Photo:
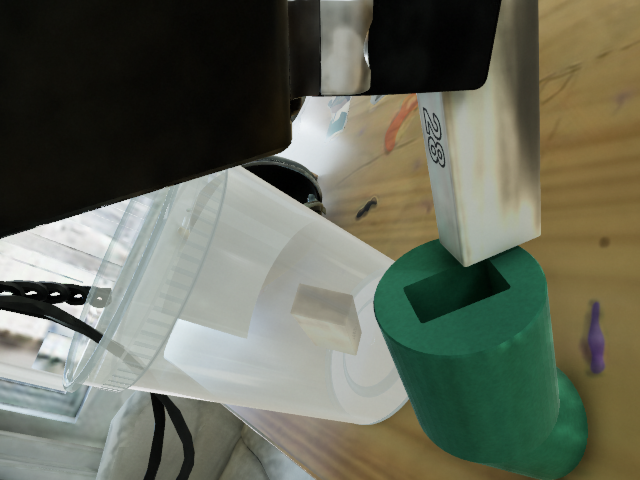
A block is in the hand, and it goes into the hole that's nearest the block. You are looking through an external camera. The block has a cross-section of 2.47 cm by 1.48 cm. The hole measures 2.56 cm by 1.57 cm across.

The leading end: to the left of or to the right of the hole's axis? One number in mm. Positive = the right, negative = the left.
+12.1
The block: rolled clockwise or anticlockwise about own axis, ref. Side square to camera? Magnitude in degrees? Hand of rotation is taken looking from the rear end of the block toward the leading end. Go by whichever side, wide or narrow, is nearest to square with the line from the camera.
anticlockwise, 30.0 degrees
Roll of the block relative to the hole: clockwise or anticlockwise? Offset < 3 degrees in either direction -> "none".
anticlockwise
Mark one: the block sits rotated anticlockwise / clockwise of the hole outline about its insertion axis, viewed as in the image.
anticlockwise
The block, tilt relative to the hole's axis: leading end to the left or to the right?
left
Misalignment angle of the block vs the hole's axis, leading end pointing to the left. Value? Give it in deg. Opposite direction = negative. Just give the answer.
+4.5
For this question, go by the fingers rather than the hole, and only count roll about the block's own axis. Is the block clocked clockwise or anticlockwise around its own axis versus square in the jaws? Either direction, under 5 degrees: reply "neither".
anticlockwise
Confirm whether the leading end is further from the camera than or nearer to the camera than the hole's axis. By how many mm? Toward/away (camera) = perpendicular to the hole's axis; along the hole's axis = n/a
further, 15.6 mm
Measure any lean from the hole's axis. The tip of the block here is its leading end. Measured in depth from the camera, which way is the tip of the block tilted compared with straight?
Toward the camera
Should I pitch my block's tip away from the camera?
Yes.
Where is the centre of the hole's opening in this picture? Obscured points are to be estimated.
[454, 287]
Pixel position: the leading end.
[488, 239]
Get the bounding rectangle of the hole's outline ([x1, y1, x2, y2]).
[402, 254, 512, 324]
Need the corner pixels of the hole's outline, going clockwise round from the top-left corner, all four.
[402, 287], [484, 254], [512, 287], [421, 324]
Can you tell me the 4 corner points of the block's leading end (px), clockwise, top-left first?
[439, 243], [510, 213], [542, 236], [464, 269]
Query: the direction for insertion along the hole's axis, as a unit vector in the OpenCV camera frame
[0.34, 0.76, 0.56]
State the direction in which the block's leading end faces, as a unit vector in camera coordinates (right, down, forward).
[0.26, 0.79, 0.55]
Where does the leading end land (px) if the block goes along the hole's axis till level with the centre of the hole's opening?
[489, 243]
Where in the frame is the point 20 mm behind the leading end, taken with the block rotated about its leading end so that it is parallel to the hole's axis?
[478, 183]
